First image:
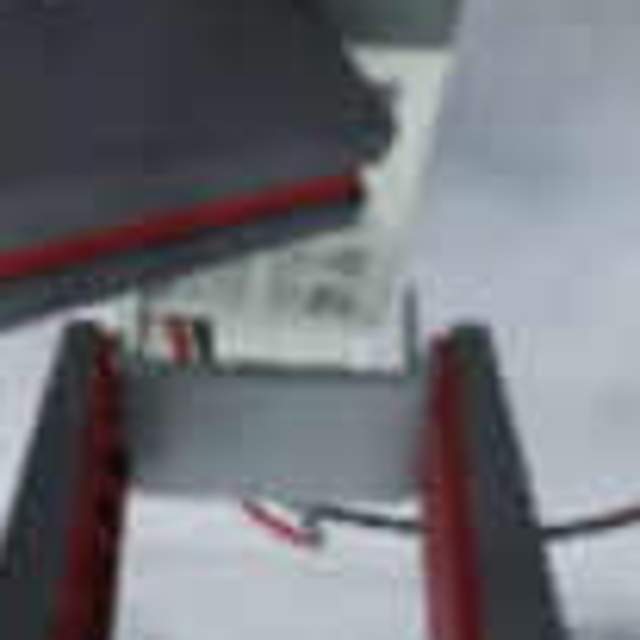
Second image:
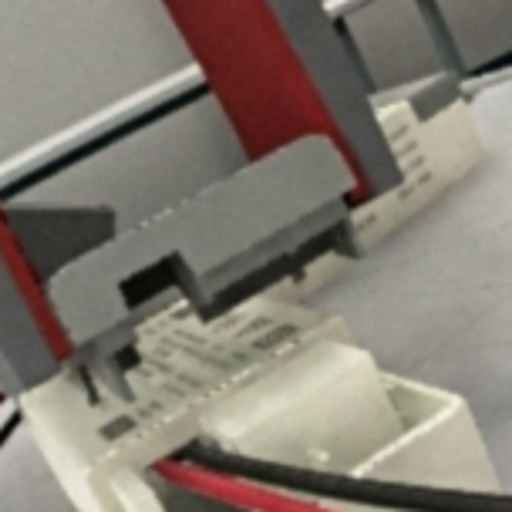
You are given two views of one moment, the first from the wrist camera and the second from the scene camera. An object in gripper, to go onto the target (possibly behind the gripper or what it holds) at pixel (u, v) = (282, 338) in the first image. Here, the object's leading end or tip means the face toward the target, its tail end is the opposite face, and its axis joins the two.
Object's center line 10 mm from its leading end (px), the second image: (187, 268)
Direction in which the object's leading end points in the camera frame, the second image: [0.49, 0.87, 0.07]
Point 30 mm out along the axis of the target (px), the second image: (172, 163)
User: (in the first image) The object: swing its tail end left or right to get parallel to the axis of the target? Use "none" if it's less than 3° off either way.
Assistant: none
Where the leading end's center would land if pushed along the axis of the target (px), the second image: (247, 379)
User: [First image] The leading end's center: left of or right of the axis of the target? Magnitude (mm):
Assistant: 0.7 mm left
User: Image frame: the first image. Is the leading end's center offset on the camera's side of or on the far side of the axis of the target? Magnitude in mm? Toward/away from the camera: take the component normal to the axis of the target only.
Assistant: 9.1 mm to the camera's side
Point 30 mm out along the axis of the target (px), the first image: (273, 528)
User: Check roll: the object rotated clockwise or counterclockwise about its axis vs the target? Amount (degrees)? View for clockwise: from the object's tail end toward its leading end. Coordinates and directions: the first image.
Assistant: 4° counterclockwise
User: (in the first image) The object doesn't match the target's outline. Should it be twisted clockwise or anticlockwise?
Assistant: clockwise
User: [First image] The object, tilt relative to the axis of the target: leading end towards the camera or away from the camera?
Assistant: Away
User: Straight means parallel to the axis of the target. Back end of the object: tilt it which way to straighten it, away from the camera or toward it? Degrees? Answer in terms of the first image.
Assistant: Away from the camera, 10°
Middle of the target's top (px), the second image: (282, 385)
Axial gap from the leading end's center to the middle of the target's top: 6.3 mm
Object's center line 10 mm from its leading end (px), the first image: (275, 396)
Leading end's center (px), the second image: (226, 337)
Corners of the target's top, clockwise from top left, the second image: (195, 417), (326, 338), (372, 350), (230, 439)
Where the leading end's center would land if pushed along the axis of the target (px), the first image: (279, 302)
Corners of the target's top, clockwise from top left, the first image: (215, 308), (357, 319), (345, 367), (212, 357)
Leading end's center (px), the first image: (277, 340)
